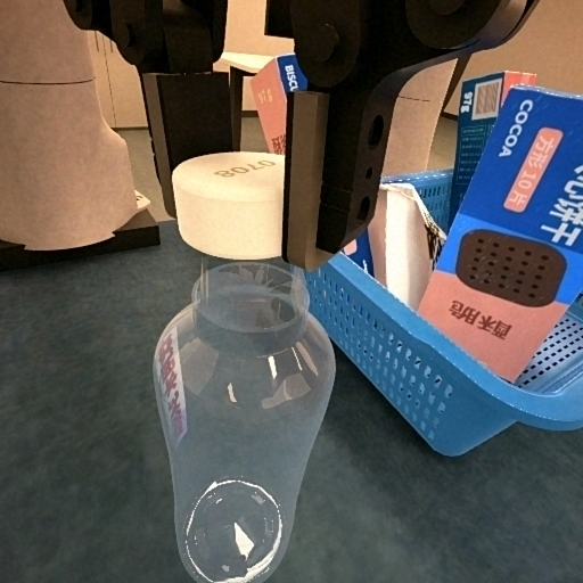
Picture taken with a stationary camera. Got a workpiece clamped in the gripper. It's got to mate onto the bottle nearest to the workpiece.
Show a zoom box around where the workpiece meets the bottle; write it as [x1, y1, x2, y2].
[120, 100, 370, 350]
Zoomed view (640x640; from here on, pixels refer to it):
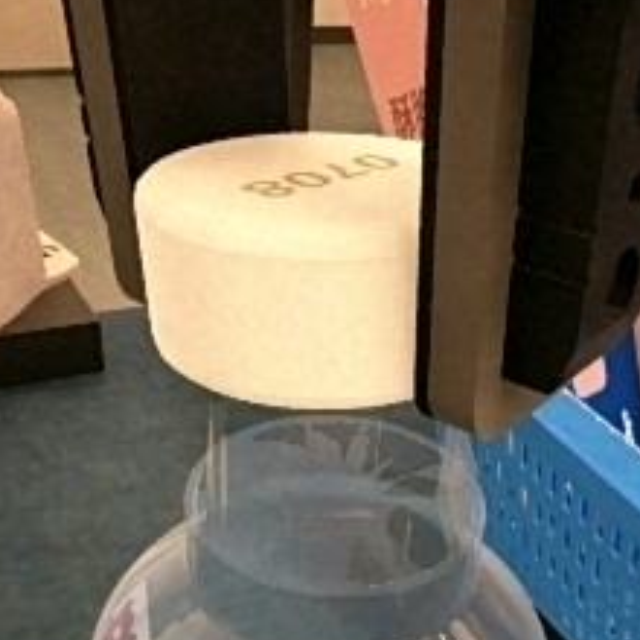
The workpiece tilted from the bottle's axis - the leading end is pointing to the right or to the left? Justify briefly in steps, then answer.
Leading end at (329, 332)
10 mm back along its center line: (327, 240)
If it were straight, that would be at (334, 242)
The difference has a component of 8.0 px to the left
At about 10.05 px/mm, that's 8.0 / 10.05 = 0.8 mm
Its upper end leans asin(0.8 / 10) = 5° that way, so its leading end points to the right
=> Right
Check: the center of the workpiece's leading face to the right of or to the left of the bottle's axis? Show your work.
Leading end at (329, 332), bottle at (342, 437)
Gap along the axis ≈ 10.1 mm
Pushed straight on, it lands at (324, 414)
Its miss has a component of 19.5 px to the left
Scale that way ≈ 9.08 px/mm
Offset = 19.5 / 9.08 = 2.1 mm
=> Left
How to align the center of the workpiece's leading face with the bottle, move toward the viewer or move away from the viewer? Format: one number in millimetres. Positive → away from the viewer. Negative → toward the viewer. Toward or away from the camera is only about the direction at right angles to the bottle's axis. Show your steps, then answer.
Leading end at (329, 332), bottle at (342, 437)
Gap along the axis ≈ 10.1 mm
Pushed straight on, it lands at (324, 414)
Its miss has a component of 22.0 px away from the viewer
Scale that way ≈ 4.89 px/mm
Offset = 22.0 / 4.89 = 4.5 mm
=> -4.5
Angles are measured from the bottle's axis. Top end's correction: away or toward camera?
toward
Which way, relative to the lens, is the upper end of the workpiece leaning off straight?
Away from the lens
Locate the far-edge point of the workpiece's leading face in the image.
(335, 270)
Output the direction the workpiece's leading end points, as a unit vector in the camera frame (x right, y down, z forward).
[-0.04, 0.83, 0.56]
